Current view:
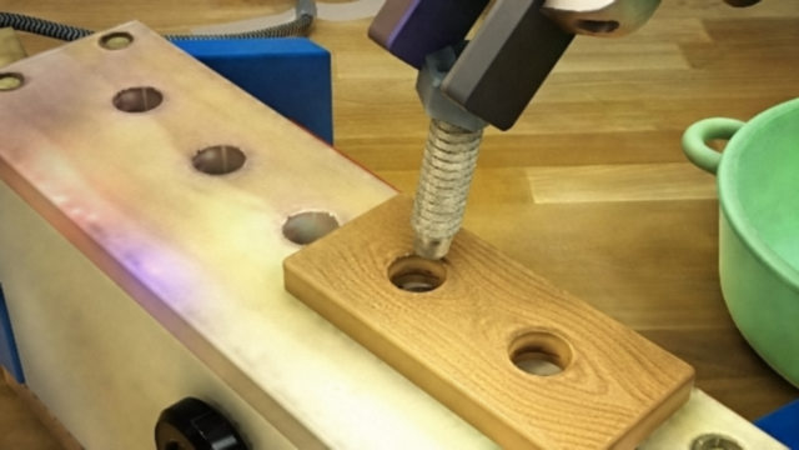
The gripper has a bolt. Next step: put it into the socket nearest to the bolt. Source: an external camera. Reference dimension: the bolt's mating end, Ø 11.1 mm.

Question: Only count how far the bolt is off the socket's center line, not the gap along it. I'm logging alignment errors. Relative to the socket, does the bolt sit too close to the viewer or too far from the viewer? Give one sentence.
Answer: It sits too far from the viewer.
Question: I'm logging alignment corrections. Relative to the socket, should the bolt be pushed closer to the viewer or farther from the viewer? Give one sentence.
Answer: It should be pushed closer to the viewer.
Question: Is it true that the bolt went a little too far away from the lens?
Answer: Yes
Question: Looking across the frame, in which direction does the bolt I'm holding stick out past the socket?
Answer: To the right.
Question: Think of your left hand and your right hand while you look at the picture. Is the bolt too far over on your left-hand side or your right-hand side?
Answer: It's too far over on the right-hand side.
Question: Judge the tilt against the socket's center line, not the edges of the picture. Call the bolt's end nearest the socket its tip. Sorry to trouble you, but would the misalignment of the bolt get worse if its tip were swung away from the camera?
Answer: Yes
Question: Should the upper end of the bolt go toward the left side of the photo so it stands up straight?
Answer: Yes
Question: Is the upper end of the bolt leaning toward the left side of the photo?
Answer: No
